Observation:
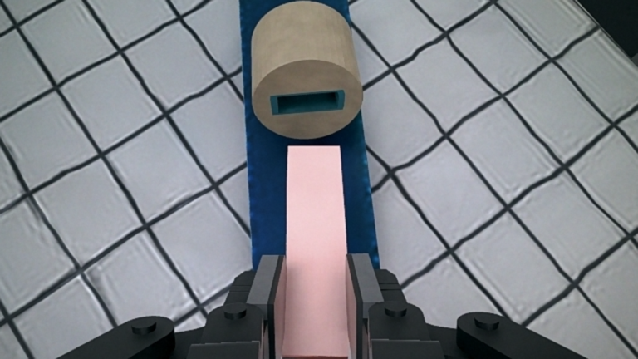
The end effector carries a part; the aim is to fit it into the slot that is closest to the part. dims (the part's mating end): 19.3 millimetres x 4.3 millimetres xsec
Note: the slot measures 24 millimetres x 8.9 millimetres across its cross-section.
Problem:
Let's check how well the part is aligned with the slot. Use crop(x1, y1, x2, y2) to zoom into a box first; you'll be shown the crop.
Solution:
crop(150, 40, 460, 350)
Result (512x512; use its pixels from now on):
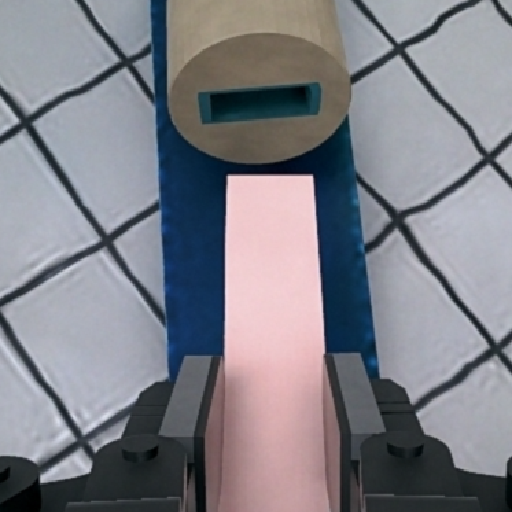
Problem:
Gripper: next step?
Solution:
Swing the part's tail end 4.4 deg to the right and 6.1 deg nearer to the camera, pivoting on its leading end. Shift the part 2.3 mm nearer to the camera. Then slide it straight in.
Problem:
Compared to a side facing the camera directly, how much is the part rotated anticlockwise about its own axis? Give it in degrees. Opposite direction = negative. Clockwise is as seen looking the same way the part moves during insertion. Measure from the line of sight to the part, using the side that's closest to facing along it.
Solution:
0.7
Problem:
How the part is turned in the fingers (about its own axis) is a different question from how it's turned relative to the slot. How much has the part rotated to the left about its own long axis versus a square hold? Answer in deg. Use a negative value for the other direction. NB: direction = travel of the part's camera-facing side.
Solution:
0.6
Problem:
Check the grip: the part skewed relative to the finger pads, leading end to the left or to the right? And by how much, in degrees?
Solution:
left, 0.1 deg
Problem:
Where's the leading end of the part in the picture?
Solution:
(270, 179)
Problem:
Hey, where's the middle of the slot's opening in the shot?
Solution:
(260, 103)
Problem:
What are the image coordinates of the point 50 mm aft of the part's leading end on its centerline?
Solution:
(273, 396)
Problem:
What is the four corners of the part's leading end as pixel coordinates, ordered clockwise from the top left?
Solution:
(227, 175), (313, 173), (313, 182), (228, 184)
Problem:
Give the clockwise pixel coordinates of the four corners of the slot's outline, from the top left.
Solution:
(207, 93), (311, 85), (311, 112), (211, 120)
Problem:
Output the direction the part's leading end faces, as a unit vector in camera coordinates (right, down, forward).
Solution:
[-0.01, -0.86, 0.51]
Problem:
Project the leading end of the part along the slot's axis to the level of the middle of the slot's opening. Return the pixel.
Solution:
(263, 110)
